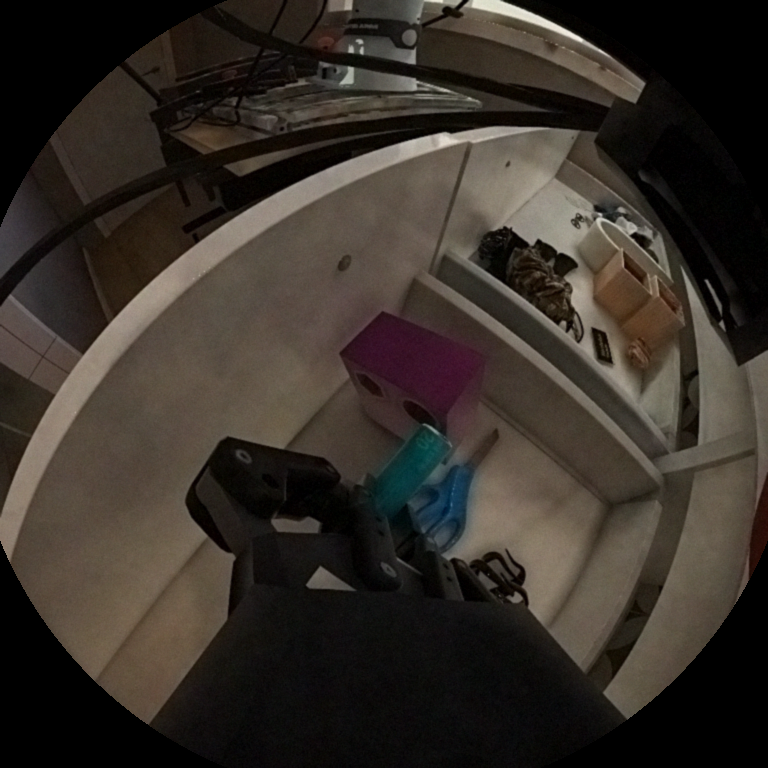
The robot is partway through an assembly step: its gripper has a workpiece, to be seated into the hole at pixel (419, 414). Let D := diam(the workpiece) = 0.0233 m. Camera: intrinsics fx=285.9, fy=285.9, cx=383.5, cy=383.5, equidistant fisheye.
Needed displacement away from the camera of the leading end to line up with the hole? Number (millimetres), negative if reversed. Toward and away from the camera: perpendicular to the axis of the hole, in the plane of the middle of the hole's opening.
2

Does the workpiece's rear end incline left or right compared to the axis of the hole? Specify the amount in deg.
Left, 2 degrees

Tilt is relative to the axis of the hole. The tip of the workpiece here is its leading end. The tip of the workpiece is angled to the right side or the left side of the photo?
It is angled to the right side.

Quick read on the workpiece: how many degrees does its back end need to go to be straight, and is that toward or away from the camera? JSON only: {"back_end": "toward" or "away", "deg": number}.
{"back_end": "toward", "deg": 14}

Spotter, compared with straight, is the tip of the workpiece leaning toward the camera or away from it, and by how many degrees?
Toward the camera, 14°

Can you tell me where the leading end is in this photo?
[438, 433]

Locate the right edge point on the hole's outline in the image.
[435, 427]

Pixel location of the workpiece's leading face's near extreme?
[440, 432]

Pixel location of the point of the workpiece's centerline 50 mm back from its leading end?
[383, 498]

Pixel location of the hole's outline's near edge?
[422, 407]

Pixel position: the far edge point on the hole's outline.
[415, 420]

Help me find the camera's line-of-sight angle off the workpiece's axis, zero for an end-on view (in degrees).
84 degrees

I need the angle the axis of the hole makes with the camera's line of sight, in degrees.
70 degrees

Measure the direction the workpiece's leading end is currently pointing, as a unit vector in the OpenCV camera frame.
[0.64, -0.76, 0.12]

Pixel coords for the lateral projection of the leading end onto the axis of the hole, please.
[415, 418]

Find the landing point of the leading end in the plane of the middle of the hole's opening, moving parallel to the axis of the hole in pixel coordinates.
[441, 429]
